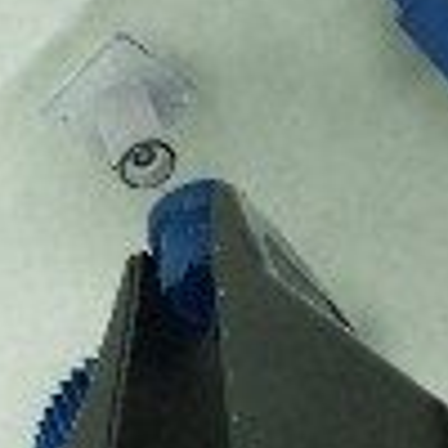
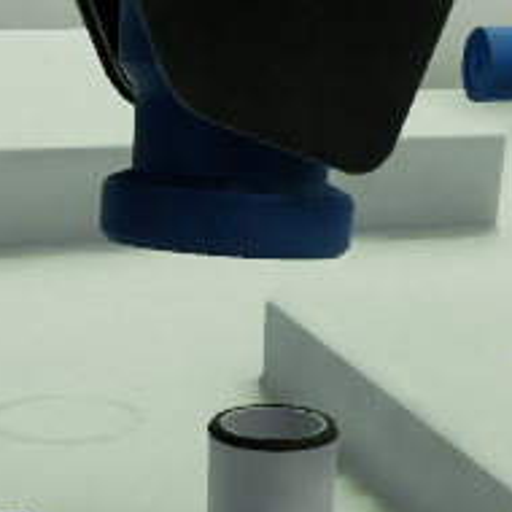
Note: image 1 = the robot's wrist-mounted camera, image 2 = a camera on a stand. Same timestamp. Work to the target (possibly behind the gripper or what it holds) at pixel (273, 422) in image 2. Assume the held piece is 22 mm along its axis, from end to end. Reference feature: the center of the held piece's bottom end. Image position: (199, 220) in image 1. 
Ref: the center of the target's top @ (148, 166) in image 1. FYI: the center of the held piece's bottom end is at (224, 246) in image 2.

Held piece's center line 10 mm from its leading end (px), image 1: (212, 269)
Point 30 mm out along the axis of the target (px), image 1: (213, 308)
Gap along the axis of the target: 11.2 mm
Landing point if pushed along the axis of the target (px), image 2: (220, 435)
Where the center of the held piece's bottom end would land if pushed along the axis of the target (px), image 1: (176, 171)
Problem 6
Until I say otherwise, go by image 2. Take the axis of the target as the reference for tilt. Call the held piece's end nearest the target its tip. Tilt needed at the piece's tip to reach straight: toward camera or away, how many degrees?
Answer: Away, 7.1°
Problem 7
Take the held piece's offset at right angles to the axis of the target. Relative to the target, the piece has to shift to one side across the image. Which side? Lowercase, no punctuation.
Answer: right
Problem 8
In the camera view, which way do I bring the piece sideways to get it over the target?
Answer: To the right
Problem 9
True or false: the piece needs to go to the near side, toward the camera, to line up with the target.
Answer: False
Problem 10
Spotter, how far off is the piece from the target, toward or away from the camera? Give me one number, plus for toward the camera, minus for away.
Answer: +2.9 mm
